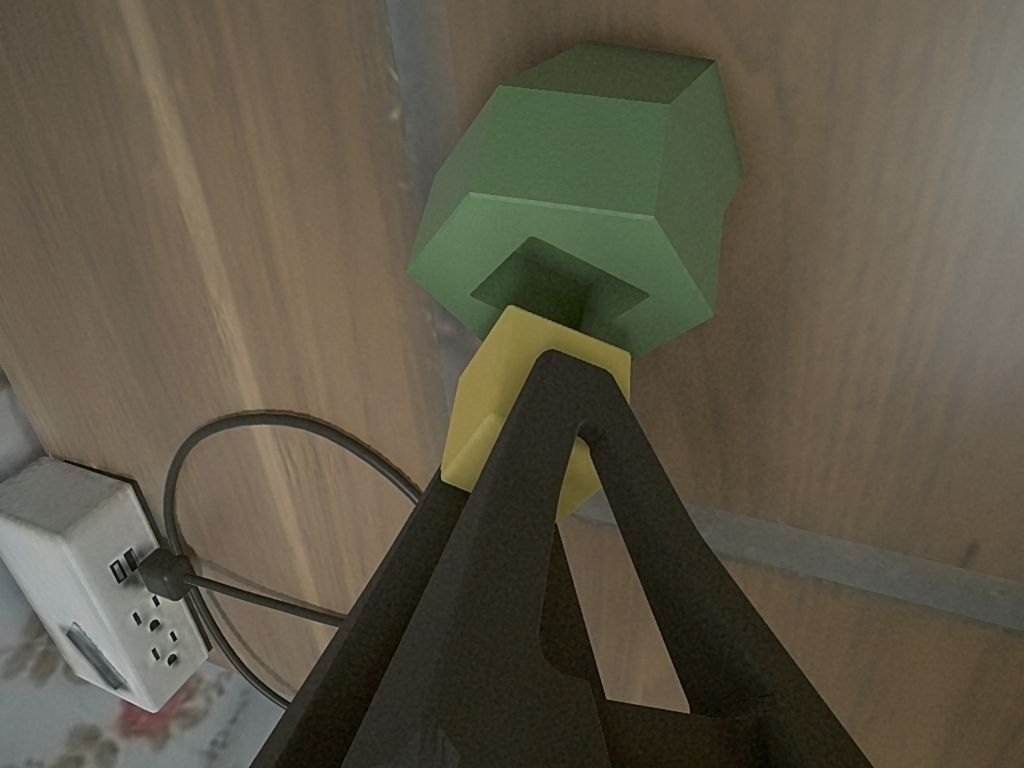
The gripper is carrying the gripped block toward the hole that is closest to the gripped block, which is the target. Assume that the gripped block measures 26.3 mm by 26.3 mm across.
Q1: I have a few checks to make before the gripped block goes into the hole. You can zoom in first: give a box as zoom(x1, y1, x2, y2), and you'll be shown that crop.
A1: zoom(370, 110, 700, 440)
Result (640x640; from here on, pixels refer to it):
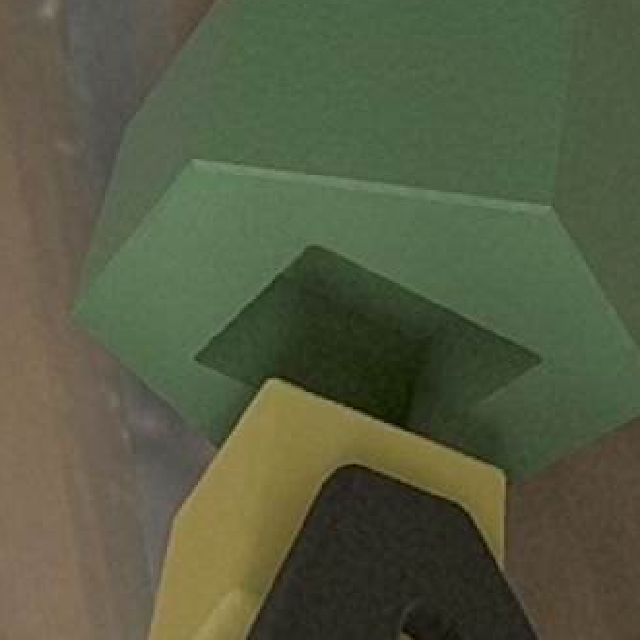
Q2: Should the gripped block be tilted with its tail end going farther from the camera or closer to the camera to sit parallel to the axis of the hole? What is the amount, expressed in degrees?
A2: farther, 12°
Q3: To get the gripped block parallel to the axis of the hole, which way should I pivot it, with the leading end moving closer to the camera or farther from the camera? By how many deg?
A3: closer, 12°
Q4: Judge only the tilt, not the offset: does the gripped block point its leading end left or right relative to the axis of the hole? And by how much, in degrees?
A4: left, 3°
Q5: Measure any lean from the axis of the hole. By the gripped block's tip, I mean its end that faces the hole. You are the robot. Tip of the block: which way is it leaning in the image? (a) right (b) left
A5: b
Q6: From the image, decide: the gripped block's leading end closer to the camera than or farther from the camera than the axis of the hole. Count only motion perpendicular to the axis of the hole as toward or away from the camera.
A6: farther
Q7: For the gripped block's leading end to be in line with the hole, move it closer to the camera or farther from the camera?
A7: closer
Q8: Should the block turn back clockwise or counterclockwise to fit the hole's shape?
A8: clockwise
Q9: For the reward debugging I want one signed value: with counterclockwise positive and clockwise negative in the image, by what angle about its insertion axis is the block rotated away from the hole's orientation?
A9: 6°
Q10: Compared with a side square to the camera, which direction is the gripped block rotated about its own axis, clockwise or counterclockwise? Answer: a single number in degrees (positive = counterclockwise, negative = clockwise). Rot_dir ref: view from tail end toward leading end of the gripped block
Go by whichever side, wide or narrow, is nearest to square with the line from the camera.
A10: -22
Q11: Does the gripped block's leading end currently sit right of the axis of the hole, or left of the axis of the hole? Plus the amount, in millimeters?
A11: left, 0.1 mm
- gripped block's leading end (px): [333, 493]
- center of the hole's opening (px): [361, 359]
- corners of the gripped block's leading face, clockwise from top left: [269, 370], [509, 467], [386, 597], [171, 518]
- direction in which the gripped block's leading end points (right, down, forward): [0.12, -0.78, 0.61]
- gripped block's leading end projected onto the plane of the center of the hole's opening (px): [355, 379]
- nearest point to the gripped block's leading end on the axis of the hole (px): [338, 476]
